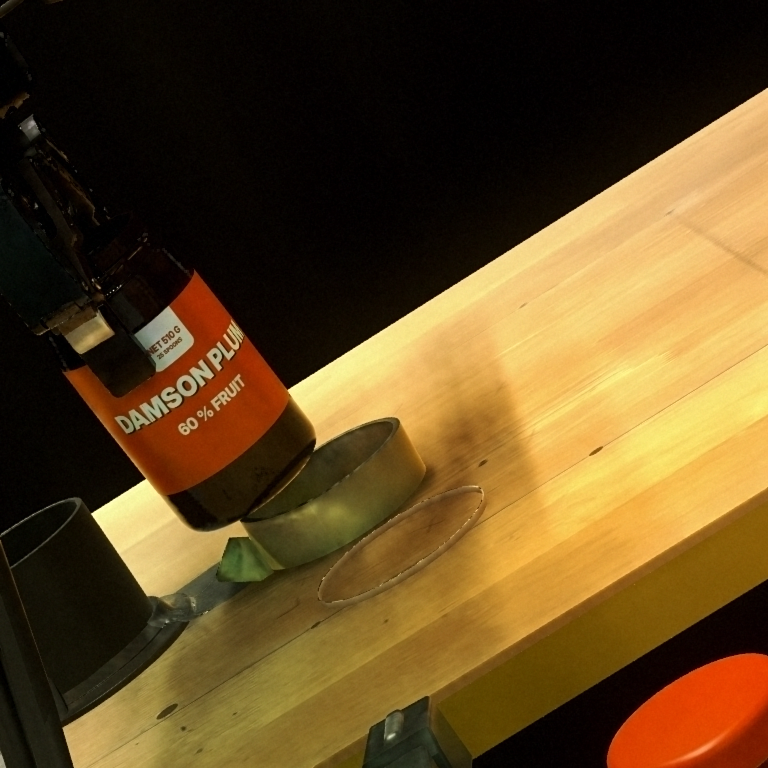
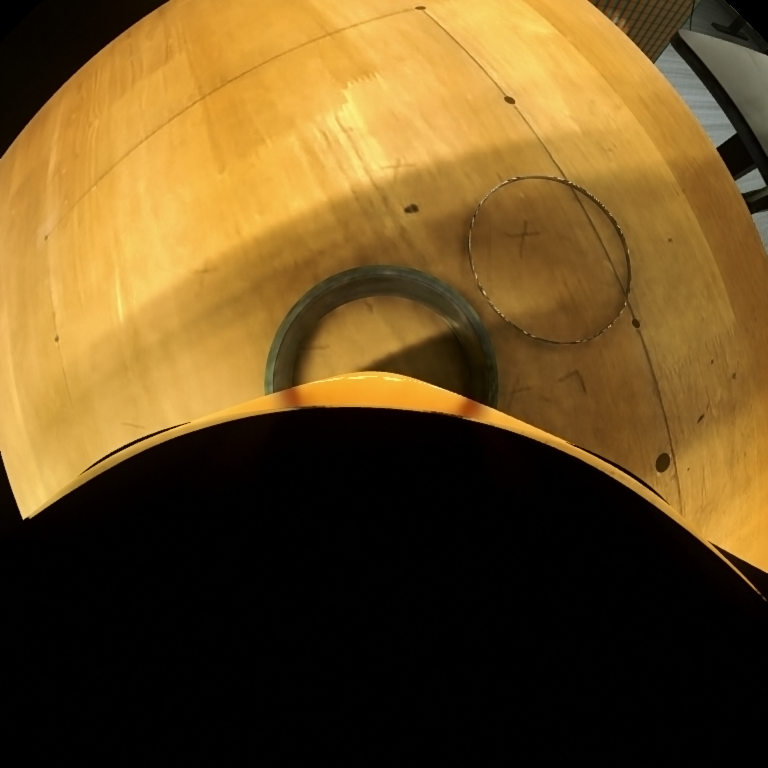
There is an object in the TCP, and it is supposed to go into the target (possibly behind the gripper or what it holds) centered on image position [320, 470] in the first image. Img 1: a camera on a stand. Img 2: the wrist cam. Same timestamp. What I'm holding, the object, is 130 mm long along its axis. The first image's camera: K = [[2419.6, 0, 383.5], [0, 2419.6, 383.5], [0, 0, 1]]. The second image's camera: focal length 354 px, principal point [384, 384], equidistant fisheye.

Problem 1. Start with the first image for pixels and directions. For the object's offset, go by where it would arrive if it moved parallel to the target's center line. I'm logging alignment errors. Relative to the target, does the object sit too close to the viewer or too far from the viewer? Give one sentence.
It sits too far from the viewer.
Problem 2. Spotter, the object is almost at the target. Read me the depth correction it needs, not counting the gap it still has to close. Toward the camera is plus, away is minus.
+17 mm
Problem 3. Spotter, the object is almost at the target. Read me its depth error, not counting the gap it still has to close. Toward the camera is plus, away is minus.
-17 mm
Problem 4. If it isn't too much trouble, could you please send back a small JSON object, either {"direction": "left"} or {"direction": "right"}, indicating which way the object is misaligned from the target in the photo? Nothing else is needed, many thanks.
{"direction": "left"}
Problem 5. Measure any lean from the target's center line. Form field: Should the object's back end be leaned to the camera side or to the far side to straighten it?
The back end should be leaned 5° to the far side.
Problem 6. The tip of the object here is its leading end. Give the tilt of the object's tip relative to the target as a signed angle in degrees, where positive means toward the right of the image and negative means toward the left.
+4°
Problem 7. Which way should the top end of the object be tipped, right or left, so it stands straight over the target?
It should be tipped right.
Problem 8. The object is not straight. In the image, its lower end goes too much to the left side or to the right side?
right
